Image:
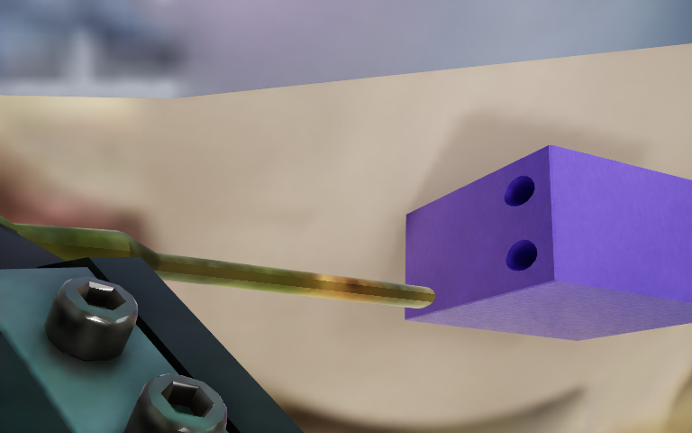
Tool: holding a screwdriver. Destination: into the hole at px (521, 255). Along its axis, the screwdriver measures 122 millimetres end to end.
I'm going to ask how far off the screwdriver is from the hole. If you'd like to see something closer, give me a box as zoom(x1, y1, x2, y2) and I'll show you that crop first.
zoom(170, 43, 560, 433)
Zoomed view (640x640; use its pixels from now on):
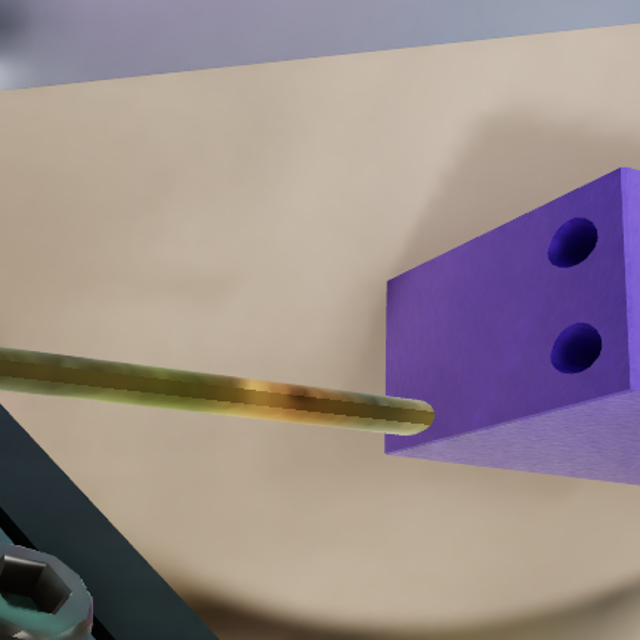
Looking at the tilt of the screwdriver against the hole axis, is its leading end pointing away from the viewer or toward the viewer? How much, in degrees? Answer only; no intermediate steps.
Away, 13°
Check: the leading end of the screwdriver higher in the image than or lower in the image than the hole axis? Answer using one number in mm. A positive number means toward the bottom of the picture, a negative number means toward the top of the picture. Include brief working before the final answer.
Leading end at [412, 417], hole at [575, 348]
Gap along the axis ≈ 21.3 mm
Pushed straight in, it lands at [587, 441]
Its miss has a component of 90.1 px toward the bottom of the picture
Scale that way ≈ 9.5 px/mm
Offset = 90.1 / 9.5 = 9.5 mm
=> 9.5
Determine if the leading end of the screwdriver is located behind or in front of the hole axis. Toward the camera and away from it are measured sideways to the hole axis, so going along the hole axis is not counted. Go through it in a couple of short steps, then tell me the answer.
Leading end at [412, 417], hole at [575, 348]
Gap along the axis ≈ 21.3 mm
Pushed straight in, it lands at [587, 441]
Its miss has a component of 25.2 px toward the viewer
Scale that way ≈ 6.02 px/mm
Offset = 25.2 / 6.02 = 4.2 mm
=> In front
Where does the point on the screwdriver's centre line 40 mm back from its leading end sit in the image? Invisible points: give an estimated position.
[44, 370]
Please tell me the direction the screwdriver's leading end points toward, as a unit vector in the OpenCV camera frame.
[0.78, 0.16, 0.61]
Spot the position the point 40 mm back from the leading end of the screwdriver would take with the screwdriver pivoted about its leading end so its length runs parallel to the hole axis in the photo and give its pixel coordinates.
[6, 362]
